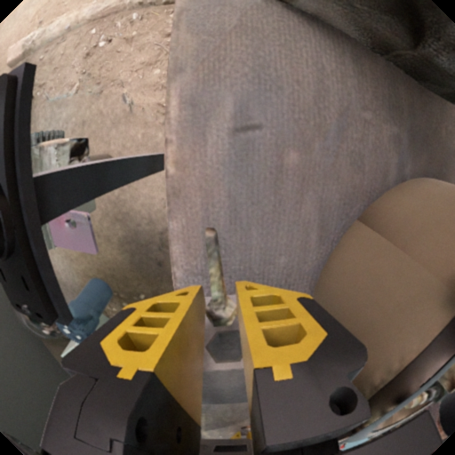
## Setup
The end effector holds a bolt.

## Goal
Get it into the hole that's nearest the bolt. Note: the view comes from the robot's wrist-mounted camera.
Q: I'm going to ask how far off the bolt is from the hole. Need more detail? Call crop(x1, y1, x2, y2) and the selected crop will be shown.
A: crop(100, 205, 350, 455)
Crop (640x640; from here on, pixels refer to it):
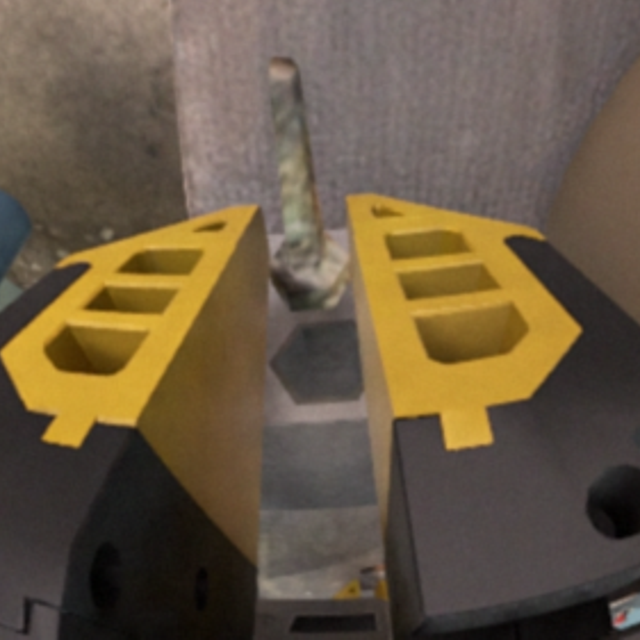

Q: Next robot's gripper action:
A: Swing the bolt's rear end 6.5 degrees away from the camera, pivoting on its leading end. Shift the bolt 7 mm toward the camera. Then slide it straight in.

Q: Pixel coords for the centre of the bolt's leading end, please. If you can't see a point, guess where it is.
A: (311, 281)

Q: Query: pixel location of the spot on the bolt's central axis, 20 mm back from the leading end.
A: (295, 205)

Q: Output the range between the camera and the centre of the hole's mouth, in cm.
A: 11.0 cm

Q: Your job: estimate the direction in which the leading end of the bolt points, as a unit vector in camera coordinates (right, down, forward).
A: [0.11, 0.88, 0.47]

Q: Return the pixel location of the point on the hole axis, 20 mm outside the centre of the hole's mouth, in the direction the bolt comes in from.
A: (313, 292)

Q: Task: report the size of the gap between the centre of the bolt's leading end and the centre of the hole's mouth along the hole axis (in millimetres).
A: 16 mm

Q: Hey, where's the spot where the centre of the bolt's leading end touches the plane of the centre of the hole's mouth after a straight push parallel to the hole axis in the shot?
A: (320, 333)

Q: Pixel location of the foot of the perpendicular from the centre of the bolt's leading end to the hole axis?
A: (316, 308)

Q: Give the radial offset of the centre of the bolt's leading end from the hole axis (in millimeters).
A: 7 mm
